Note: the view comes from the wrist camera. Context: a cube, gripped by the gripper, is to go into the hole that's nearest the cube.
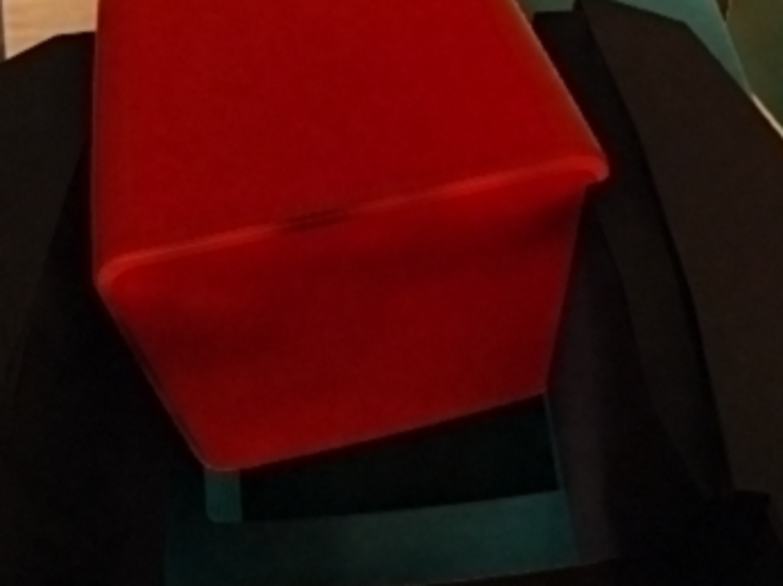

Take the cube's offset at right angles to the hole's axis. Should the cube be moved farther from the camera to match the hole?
No
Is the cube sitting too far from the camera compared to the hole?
Yes
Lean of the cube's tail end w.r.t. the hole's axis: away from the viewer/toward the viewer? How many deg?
12 degrees away
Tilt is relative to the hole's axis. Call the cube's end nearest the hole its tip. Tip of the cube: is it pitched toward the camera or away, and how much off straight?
Toward, 12°
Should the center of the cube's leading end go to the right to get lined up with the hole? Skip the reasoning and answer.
yes
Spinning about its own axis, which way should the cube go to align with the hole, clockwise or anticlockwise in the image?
It should go clockwise.
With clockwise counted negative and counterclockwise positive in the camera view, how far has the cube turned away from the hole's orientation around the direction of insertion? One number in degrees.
+9°
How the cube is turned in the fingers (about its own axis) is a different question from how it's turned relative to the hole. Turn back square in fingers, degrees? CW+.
+10°
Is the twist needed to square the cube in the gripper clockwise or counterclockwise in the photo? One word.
clockwise
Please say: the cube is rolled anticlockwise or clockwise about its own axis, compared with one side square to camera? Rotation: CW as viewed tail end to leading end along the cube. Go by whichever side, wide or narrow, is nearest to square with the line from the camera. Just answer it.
anticlockwise
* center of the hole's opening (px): (382, 325)
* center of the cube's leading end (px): (346, 289)
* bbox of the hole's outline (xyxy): [204, 153, 595, 522]
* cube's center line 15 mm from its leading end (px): (328, 176)
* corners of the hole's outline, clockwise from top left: (204, 179), (532, 153), (595, 485), (206, 522)
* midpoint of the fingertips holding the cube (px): (338, 131)
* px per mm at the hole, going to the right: 10.7
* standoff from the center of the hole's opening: 5 mm
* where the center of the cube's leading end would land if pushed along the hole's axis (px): (349, 310)
